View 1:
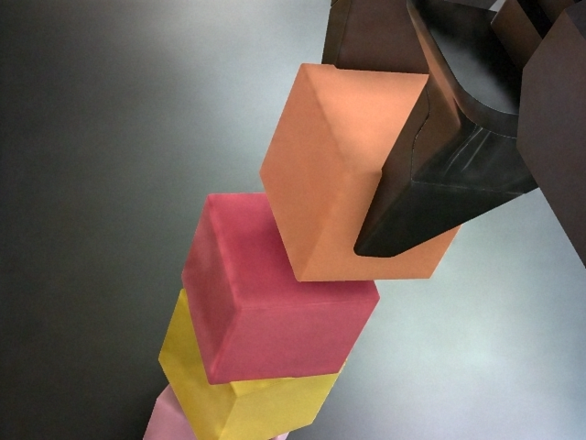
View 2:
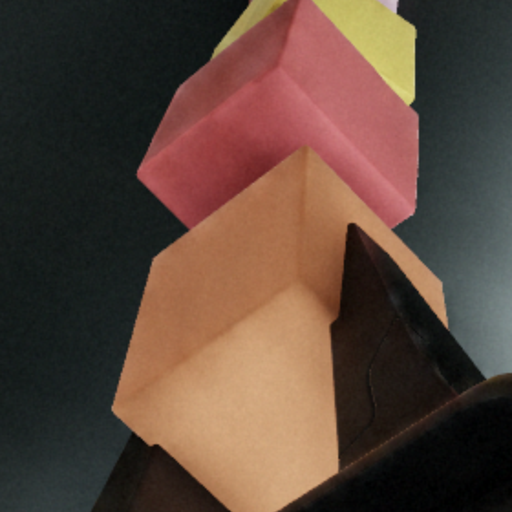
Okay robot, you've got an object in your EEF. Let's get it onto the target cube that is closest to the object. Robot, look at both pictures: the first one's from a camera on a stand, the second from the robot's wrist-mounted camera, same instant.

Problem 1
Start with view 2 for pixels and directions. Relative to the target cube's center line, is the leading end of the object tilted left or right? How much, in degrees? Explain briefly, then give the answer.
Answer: Leading end at (296, 269)
30 mm back along its center line: (287, 401)
If it were straight, that would be at (271, 400)
The difference has a component of 16.1 px right
At about 7.06 px/mm, that's 16.1 / 7.06 = 2.3 mm
Its rear end leans asin(2.3 / 30) = 4° that way, so its leading end points left
Final answer: Left, 4°
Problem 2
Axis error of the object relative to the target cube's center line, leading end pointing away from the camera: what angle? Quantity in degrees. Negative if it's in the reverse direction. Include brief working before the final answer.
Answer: If it were straight, the object would be seen about 37° from end-on
It's seen about 37° from end-on
Its rear end leans 37 - 37 = 0°
Final answer: 0
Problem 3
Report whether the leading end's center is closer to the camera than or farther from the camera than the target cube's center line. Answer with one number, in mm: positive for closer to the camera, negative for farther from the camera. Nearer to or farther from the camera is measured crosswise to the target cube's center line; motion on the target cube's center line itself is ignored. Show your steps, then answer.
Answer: View 2: leading end at (296, 269), target cube at (273, 194)
View 1: leading end at (342, 225), target cube at (293, 244)
Let g be the gap along the axis, d the offset away from view 2's camera, and s the offset to the right in view 2
s ≈ 6.7 mm
In view 2 it looks 10.8 mm out along the axis: 0.56 g + 0.83 d - 0.03 s = 10.8
In view 1 it looks 9.0 mm out along the axis: 0.67 g - 0.25 d + 0.7 s = 9.0
Solving: g = 9.1 mm, d = 7.1 mm
Final answer: -7.1
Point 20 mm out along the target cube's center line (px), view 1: (316, 191)
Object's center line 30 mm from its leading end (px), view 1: (386, 134)
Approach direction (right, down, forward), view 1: [-0.27, 0.63, 0.73]
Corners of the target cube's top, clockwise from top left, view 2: (131, 175), (276, 63), (419, 214), (270, 315)
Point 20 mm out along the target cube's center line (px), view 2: (255, 265)
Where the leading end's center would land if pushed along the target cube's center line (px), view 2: (302, 237)
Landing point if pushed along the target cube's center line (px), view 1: (331, 248)
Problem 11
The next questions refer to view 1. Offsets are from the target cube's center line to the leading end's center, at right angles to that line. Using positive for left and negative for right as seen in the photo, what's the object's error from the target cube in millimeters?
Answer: -8.9 mm
